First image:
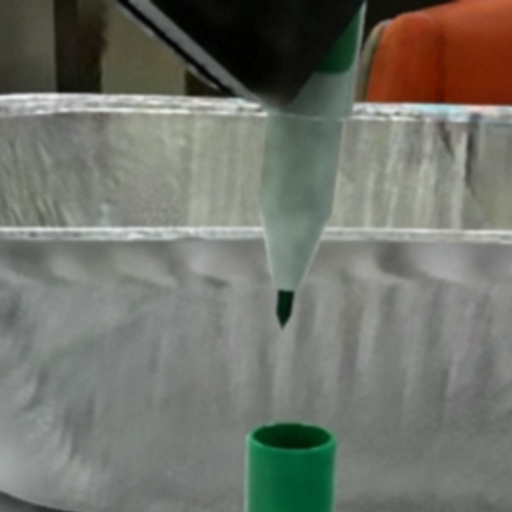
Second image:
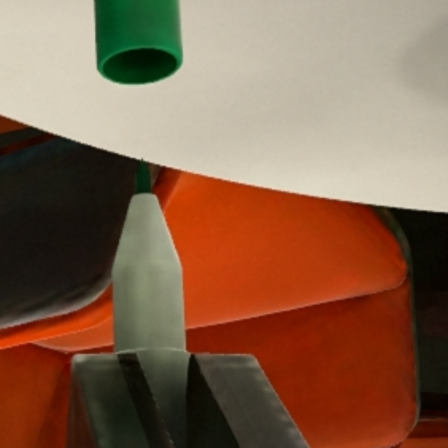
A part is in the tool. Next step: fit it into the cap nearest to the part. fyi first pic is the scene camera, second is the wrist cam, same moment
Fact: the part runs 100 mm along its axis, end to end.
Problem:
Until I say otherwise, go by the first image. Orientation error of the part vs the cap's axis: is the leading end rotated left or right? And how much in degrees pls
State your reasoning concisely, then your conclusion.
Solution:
Leading end at [281, 330]
20 mm back along its center line: [301, 156]
If it were straight, that would be at [286, 156]
The difference has a component of 15.1 px right
At about 9.0 px/mm, that's 15.1 / 9.0 = 1.7 mm
Its tail end leans asin(1.7 / 20) = 5° that way, so its leading end points left
Answer: left, 5°
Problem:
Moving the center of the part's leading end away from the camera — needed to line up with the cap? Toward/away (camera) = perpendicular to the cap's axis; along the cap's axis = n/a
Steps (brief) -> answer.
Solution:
The first image: leading end at [281, 330], cap at [291, 436]
The second image: leading end at [142, 157], cap at [139, 66]
Let g be the gap along the axis, d the offset away from the first image's camera, and s the offset to the right in the first image
s ≈ -1.5 mm
In the first image it looks 12.1 mm out along the axis: 0.94 g + 0.33 d = 12.1
In the second image it looks -0.2 mm across the axis (right is positive): 0.83 d - 0.56 s = -0.2
Solving: g = 13.3 mm, d = -1.3 mm
Answer: yes
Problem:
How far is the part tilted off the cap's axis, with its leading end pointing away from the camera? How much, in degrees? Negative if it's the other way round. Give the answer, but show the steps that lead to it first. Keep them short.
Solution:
If it were straight, the part would be seen about 74° from end-on
It's seen about 77° from end-on
Its tail end leans 77 - 74 = 3° away from the camera, so its leading end points toward the camera
Answer: -3
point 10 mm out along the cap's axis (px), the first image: [294, 355]
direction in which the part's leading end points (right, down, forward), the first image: [-0.11, 0.94, 0.31]
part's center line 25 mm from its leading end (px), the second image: [150, 358]
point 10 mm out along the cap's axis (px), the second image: [143, 139]
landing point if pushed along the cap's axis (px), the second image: [137, 59]
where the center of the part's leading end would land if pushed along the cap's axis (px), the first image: [279, 439]
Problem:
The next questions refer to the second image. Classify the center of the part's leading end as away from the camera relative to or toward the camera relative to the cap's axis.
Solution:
toward
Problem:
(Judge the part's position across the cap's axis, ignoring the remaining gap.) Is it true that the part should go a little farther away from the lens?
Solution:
Yes
